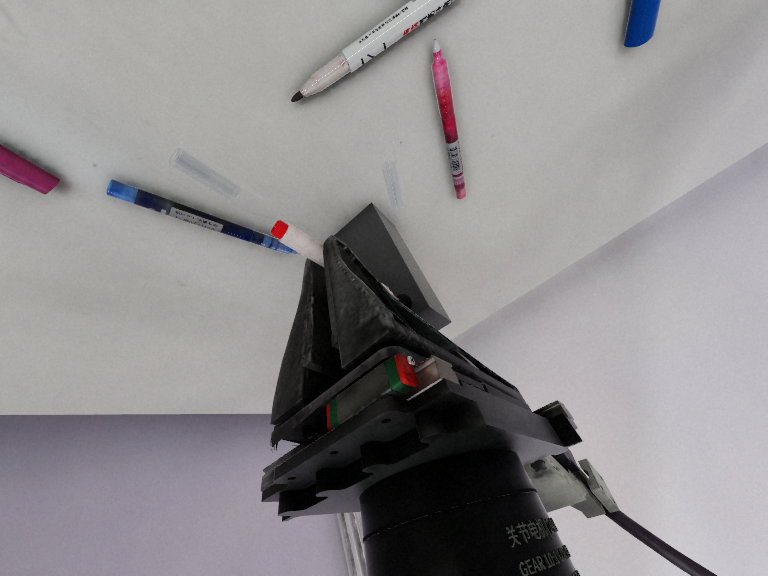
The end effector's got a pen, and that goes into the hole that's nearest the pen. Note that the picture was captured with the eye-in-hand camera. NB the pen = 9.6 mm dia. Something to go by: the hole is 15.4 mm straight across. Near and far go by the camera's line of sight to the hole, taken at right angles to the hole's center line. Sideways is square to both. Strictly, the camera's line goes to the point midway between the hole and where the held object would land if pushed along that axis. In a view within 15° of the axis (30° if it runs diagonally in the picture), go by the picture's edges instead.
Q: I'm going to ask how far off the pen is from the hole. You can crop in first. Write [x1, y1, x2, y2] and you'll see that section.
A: [350, 260, 450, 360]
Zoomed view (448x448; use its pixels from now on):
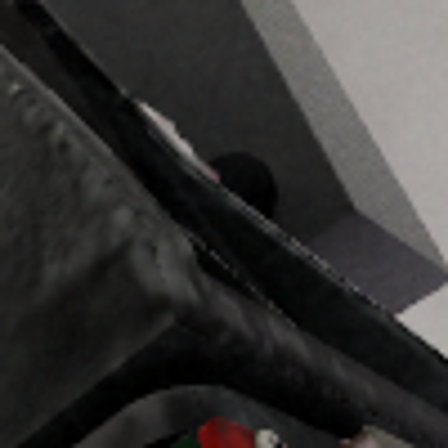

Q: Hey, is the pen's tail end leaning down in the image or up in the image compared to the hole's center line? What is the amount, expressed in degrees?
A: Unclear from this view: probably between 5 deg up and 23 deg down. A closer look or another angle would help.

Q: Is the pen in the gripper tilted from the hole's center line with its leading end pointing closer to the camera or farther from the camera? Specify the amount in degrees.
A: Hard to tell from this view: probably between 29 deg closer and 1 deg closer. A closer look or another angle would help.

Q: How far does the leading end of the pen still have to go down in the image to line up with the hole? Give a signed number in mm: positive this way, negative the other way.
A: 0.4

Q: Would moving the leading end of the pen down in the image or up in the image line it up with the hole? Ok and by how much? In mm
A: 0.4 mm down

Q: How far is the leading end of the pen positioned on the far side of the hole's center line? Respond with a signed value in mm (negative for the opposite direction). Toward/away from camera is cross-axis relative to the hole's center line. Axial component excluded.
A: -0.4
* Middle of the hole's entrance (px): (229, 202)
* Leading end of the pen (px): (212, 189)
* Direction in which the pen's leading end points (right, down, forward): [0.69, 0.44, 0.57]
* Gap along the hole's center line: 5.8 mm
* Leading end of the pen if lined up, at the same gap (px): (209, 190)
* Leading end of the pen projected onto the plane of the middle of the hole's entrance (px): (232, 201)
